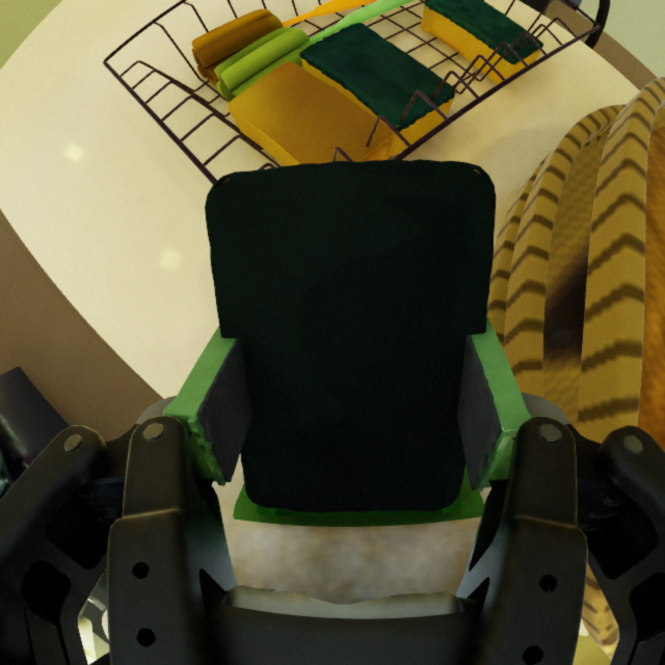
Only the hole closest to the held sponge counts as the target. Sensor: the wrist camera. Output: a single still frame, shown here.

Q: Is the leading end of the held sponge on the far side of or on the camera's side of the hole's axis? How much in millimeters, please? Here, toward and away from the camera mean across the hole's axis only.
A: camera's side, 2.9 mm
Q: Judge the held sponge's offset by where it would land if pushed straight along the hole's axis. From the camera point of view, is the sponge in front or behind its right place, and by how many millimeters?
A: In front, 2.9 mm
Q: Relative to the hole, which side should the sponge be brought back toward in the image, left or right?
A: Right
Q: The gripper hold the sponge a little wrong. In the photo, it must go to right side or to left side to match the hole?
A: Right side
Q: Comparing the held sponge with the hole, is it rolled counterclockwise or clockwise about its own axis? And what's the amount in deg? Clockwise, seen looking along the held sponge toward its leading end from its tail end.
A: clockwise, 0.9 degrees
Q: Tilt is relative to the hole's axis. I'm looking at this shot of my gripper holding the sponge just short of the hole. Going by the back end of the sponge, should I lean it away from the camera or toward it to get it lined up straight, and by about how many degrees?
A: Away from the camera, 2.3°
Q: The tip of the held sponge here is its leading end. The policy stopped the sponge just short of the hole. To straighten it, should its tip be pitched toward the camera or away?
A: Its tip should be pitched toward the camera.
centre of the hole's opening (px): (359, 482)
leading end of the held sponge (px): (353, 481)
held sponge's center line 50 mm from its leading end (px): (352, 361)
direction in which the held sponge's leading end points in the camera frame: [0.03, 0.95, 0.30]
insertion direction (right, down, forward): [0.04, 0.96, 0.26]
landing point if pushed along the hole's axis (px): (353, 487)
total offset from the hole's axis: 3.8 mm
